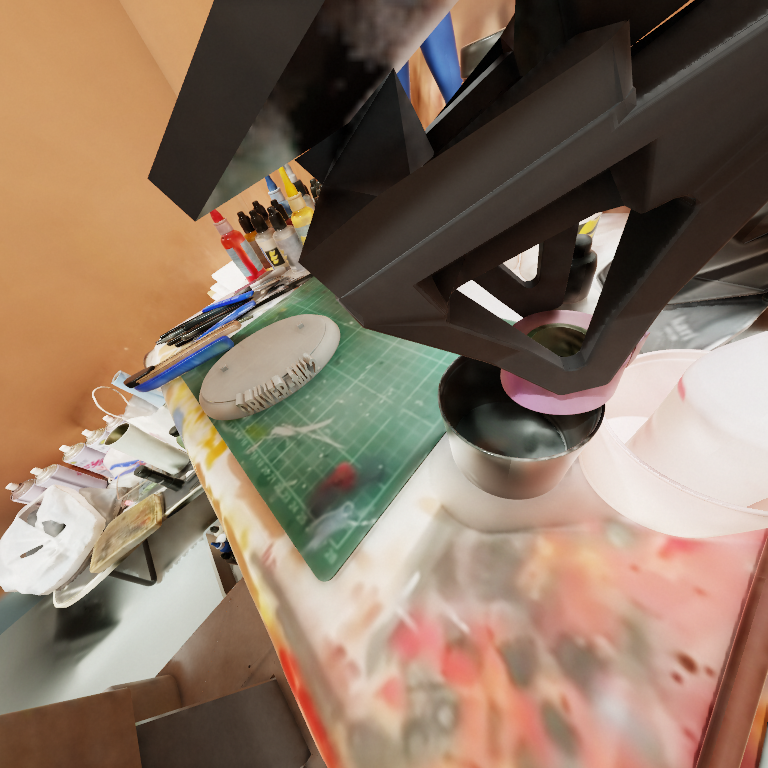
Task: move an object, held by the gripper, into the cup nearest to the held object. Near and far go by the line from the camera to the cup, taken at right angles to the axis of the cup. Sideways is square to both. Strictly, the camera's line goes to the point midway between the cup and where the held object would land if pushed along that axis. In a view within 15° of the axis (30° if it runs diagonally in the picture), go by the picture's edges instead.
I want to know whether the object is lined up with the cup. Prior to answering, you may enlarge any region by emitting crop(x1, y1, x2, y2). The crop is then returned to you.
crop(290, 200, 700, 610)
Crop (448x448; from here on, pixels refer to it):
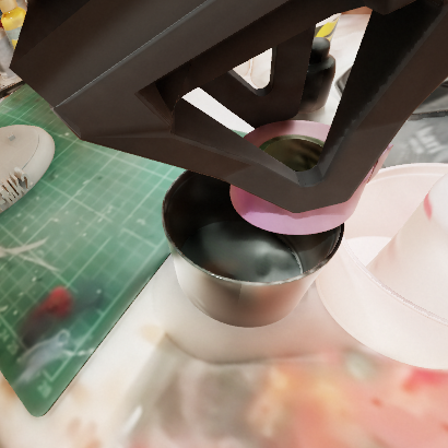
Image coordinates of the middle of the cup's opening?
(242, 207)
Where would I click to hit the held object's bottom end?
(287, 191)
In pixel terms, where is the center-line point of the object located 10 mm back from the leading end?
(291, 173)
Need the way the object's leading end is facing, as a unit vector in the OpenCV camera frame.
[0.30, 0.64, 0.71]
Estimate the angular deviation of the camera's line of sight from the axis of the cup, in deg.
38
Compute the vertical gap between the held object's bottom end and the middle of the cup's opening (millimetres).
1.4
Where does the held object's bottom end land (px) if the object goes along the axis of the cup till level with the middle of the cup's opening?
(286, 193)
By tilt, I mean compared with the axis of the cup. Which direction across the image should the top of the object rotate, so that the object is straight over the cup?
Right
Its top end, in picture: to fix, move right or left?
right
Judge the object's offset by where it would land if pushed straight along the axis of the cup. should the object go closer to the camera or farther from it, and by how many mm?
closer to the camera, 10.9 mm
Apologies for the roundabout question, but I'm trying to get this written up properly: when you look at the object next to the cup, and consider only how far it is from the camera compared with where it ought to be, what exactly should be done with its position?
Move it closer to the camera
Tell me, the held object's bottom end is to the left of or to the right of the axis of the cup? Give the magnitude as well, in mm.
13.9 mm right
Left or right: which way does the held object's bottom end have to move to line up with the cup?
Left
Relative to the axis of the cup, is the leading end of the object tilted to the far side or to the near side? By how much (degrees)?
1° to the near side
